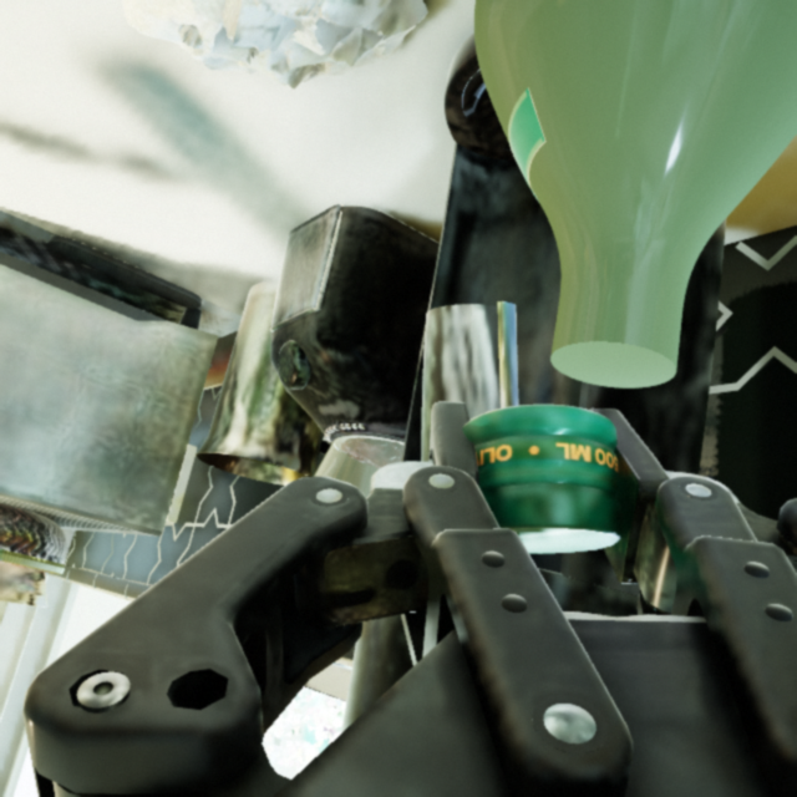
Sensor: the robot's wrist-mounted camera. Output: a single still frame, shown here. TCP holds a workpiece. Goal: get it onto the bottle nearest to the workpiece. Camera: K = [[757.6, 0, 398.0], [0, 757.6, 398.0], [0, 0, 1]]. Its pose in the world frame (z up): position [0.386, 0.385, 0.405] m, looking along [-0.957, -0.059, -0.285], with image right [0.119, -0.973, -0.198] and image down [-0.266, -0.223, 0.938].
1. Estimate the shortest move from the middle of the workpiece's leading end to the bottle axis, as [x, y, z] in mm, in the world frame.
[3.0, -12.9, 0.0]
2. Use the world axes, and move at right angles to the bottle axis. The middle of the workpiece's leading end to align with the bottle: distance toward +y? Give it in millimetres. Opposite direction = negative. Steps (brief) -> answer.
Move to the right ≈ 13.2 mm, along [0.29, -0.96, 0.00]
Move away from the viewer ≈ 0.9 mm, along [-0.96, -0.29, 0.00]
y: 13.2 × -0.96 + 0.9 × -0.29 = -12.9 mm
Final answer: -12.9
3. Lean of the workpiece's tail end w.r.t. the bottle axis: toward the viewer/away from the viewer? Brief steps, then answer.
If it were straight, the workpiece would be seen about 74° from end-on
It's seen about 72° from end-on
Its tail end leans 74 - 72 = 2° toward the viewer, so its leading end points away from the viewer
Final answer: toward
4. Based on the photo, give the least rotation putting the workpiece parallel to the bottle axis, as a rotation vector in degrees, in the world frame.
[-9, -4, 0]
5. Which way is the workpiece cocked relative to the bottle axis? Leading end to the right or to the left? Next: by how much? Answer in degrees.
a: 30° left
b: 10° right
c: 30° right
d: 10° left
d
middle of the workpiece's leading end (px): [536, 427]
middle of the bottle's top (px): [611, 366]
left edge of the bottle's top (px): [549, 358]
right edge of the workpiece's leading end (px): [615, 426]
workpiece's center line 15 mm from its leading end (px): [539, 500]
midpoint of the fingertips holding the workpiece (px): [520, 444]
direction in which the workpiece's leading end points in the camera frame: [0.03, -0.94, 0.35]
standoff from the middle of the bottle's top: 15.7 mm
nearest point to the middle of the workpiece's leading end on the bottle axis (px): [602, 438]
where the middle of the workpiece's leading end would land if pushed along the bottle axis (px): [547, 356]
